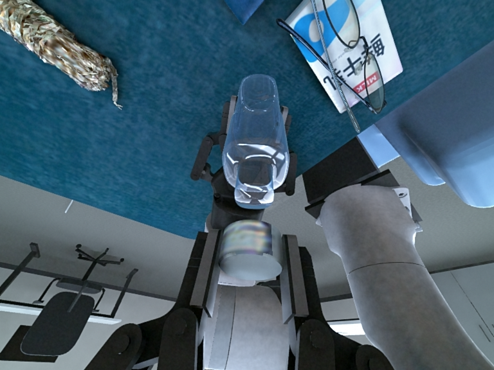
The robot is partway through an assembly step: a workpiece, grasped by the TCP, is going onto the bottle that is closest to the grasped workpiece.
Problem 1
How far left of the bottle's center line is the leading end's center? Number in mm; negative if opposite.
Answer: 0.0
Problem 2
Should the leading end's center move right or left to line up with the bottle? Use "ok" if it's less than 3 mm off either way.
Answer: ok
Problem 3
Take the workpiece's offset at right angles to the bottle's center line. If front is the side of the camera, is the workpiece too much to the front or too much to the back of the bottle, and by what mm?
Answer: Too much to the back, 6.8 mm.
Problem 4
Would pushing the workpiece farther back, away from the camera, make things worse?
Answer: Yes
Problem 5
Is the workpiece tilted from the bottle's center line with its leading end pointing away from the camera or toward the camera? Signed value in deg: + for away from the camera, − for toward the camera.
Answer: 3
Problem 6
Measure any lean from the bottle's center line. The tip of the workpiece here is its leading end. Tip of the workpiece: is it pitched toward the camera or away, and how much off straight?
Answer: Away, 3°
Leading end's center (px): x=252, y=237
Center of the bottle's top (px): x=254, y=197
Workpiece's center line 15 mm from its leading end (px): x=251, y=262
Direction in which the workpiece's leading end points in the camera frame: [0.06, -0.69, 0.72]
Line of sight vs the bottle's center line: 51°
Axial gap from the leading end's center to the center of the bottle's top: 24.3 mm
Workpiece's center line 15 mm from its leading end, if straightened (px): x=251, y=263
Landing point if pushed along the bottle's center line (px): x=253, y=203
